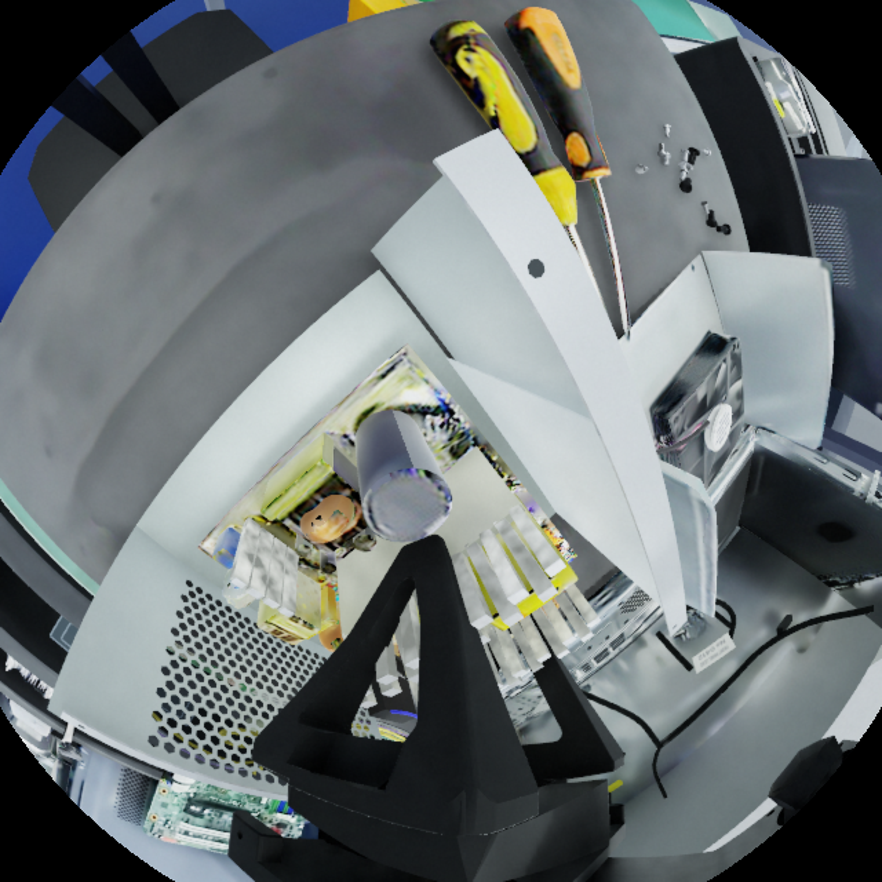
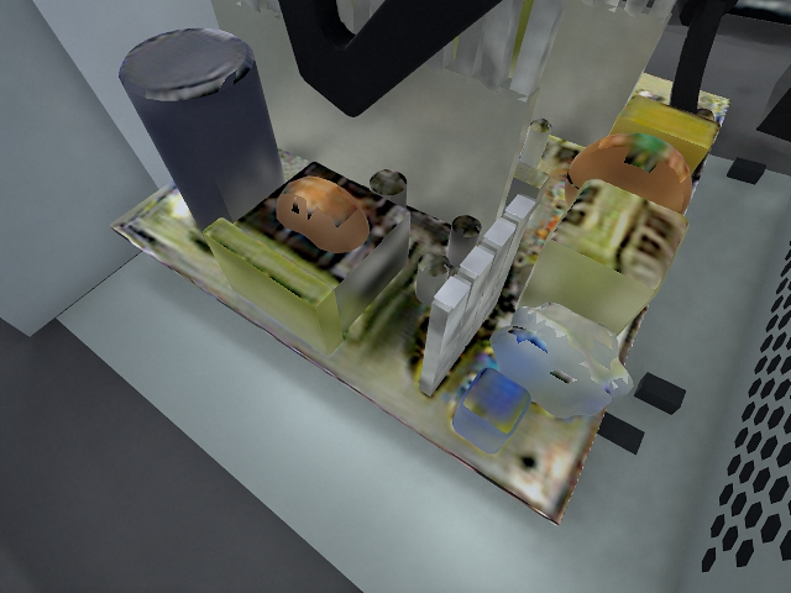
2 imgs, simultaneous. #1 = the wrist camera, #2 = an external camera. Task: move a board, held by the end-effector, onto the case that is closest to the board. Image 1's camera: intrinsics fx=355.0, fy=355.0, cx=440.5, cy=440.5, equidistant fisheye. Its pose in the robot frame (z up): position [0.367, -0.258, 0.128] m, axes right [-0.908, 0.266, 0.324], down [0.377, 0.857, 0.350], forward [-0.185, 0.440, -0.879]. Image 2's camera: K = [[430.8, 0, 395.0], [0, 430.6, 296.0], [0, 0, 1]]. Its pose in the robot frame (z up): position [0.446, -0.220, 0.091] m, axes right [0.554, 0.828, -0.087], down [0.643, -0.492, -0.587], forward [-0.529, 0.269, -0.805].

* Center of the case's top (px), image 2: [436, 245]
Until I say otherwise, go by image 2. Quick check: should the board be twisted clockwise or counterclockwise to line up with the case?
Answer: clockwise
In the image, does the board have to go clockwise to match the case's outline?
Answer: Yes.
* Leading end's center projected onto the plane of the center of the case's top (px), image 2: [459, 188]
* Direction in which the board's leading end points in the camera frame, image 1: [-0.26, -0.43, 0.86]
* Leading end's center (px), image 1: [411, 561]
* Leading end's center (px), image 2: [461, 159]
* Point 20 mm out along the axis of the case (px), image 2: [435, 184]
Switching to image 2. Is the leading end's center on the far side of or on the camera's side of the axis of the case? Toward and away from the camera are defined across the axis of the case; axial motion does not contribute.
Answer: Far side
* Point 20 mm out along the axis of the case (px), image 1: [368, 558]
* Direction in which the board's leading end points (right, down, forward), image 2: [-0.01, 0.55, 0.83]
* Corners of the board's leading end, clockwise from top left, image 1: [198, 545], [407, 342], [575, 553], [416, 661]
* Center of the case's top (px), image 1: [360, 528]
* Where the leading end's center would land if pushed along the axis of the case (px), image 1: [405, 547]
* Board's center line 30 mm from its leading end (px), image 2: [480, 44]
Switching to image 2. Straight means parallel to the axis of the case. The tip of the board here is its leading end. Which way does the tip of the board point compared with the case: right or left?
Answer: Left
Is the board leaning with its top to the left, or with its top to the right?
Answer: Top to the right
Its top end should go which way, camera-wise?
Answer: Away from the camera.
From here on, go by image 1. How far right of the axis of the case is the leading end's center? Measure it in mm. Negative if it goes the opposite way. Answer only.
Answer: 15.7
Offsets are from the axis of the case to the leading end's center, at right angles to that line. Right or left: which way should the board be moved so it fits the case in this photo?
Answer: left
